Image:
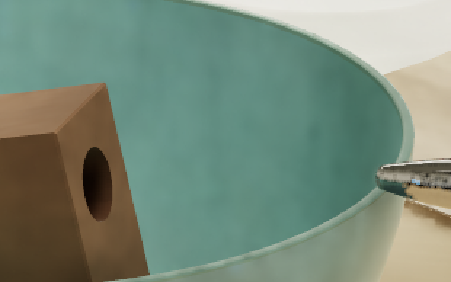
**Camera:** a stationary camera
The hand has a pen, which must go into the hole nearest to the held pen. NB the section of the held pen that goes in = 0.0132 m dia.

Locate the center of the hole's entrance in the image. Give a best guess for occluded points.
(97, 184)
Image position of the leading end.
(377, 176)
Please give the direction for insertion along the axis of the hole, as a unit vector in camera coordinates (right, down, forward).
[-0.90, 0.07, 0.44]
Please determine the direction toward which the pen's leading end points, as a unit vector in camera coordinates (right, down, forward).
[-0.91, -0.11, 0.40]
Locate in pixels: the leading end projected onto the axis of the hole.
(370, 158)
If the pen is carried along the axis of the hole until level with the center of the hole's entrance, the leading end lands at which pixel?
(107, 201)
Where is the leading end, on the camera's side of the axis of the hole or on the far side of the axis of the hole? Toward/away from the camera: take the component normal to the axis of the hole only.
Far side
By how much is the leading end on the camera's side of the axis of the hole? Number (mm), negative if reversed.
-4.1
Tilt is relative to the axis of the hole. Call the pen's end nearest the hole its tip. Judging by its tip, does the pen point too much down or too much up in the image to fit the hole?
up
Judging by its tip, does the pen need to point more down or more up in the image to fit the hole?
down
